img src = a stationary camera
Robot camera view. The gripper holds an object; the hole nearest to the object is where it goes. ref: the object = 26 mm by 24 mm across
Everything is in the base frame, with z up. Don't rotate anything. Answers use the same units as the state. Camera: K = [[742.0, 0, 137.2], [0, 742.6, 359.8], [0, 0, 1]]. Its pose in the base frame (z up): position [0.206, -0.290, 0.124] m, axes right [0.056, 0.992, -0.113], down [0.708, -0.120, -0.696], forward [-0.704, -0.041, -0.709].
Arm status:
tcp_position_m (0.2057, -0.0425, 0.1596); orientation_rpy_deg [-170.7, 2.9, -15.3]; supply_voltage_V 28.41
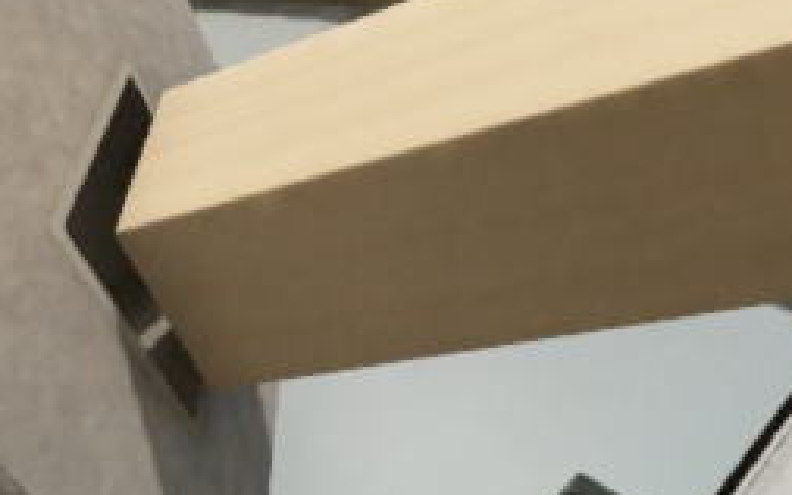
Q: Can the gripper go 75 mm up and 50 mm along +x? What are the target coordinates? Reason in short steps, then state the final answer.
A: Now at (0.2057, -0.0425, 0.1596)
Move by (0.0500, 0.0000, 0.0750)
x: 0.2057 + 0.0500 = 0.2557
y: -0.0425 + 0.0000 = -0.0425
z: 0.1596 + 0.0750 = 0.2346
=> (0.2557, -0.0425, 0.2346)

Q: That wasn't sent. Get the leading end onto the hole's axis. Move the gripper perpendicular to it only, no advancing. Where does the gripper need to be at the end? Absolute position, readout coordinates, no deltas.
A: (0.2071, -0.0434, 0.1610)
